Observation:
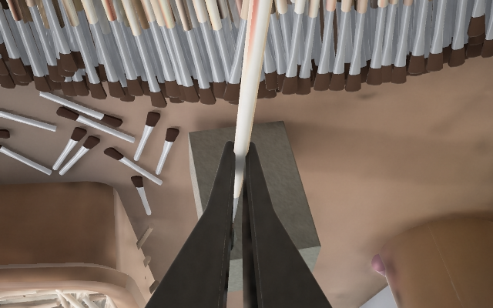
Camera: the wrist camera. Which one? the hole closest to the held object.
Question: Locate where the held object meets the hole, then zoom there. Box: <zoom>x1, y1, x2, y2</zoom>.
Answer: <zoom>190, 180, 290, 280</zoom>
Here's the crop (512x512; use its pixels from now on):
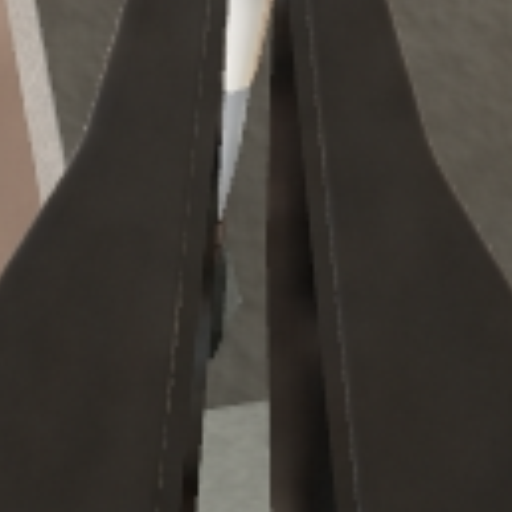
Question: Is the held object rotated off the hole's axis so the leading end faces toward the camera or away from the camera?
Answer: away
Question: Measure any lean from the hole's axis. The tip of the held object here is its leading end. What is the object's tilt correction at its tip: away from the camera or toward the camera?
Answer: The tip needs 13° toward the camera.
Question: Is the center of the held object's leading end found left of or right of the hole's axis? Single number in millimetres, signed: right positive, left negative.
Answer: 0.4
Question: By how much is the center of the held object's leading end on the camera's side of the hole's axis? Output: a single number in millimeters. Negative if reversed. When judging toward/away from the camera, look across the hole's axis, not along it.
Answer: -2.5
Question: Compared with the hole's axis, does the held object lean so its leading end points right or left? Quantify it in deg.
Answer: left, 1 degree
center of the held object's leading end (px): [210, 230]
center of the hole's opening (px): [201, 303]
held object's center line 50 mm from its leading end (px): [238, 25]
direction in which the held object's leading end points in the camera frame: [-0.06, 0.39, 0.92]
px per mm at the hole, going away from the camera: 10.7
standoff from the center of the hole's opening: 8.2 mm
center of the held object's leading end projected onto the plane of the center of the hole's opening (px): [207, 277]
